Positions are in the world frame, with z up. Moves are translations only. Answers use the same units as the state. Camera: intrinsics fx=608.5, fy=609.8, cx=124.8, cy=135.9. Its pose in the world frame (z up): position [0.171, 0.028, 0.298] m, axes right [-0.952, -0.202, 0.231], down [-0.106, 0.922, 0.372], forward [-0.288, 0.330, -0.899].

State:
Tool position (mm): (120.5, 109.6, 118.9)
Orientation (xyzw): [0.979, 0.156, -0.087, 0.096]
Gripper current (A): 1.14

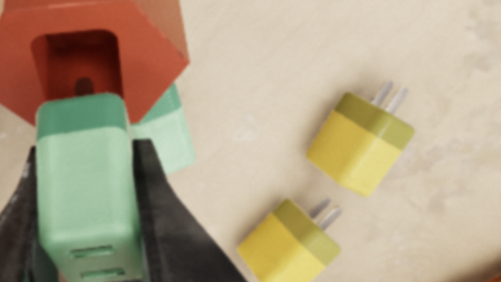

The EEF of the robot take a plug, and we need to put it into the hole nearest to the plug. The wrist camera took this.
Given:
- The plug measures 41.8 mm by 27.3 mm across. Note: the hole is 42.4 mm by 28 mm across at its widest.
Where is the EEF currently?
(120.5, 109.6, 118.9)
